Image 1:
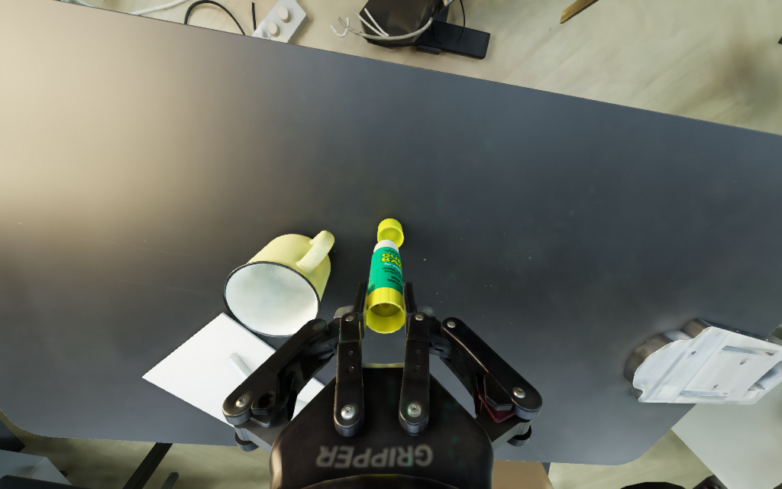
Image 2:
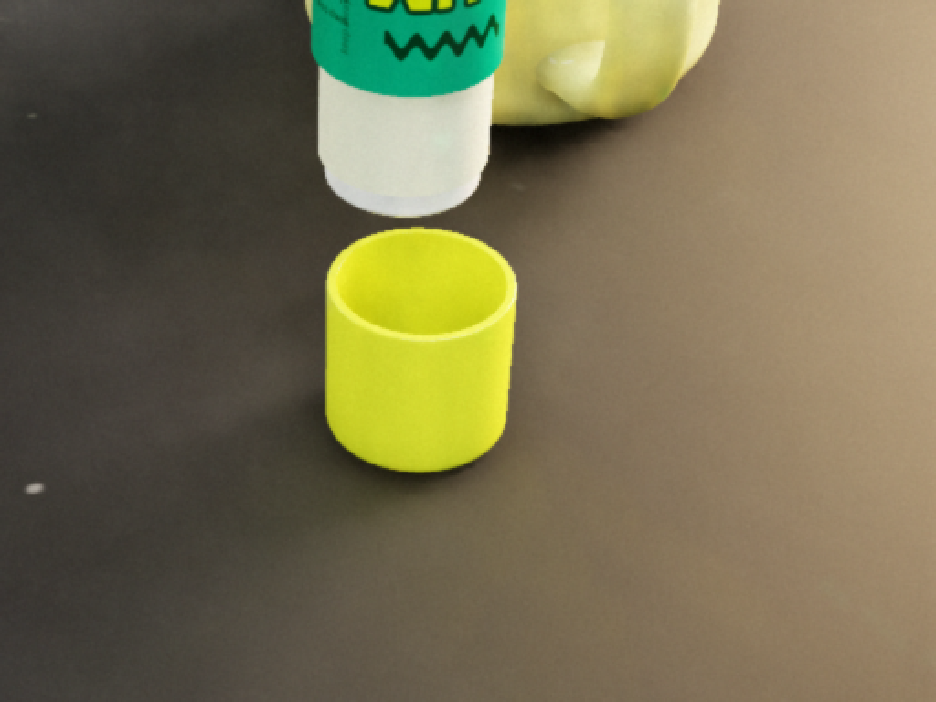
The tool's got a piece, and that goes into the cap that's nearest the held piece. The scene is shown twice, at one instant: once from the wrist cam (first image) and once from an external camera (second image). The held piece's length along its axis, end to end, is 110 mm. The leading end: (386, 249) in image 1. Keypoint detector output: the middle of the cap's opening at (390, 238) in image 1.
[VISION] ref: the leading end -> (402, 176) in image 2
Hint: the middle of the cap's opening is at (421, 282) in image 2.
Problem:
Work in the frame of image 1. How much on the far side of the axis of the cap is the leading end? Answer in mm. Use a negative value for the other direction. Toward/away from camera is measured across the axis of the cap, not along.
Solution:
6.8
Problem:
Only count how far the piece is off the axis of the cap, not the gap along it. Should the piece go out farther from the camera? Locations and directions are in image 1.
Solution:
No
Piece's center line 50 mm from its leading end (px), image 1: (385, 273)
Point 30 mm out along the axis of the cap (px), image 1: (391, 249)
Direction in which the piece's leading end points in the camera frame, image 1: [-0.01, -0.42, 0.91]
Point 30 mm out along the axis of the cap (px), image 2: (428, 125)
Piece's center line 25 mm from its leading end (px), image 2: (407, 39)
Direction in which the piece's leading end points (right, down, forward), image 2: [-0.05, 0.80, 0.60]
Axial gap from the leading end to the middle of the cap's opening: 15.3 mm
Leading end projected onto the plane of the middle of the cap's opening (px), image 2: (399, 253)
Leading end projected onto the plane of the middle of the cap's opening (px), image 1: (386, 243)
